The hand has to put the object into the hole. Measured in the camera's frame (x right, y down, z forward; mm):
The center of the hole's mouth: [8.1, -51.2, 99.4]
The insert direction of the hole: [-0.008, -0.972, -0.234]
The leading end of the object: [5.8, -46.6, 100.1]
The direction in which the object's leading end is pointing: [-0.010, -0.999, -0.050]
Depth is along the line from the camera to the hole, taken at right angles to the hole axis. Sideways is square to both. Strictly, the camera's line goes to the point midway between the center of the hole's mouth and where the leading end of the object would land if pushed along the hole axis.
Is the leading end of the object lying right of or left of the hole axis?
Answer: left
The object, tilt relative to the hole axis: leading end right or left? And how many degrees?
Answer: 1° left
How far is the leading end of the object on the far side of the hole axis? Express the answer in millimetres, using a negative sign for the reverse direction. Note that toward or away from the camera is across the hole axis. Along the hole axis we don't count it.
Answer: -1
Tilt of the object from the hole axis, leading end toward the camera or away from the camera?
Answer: away
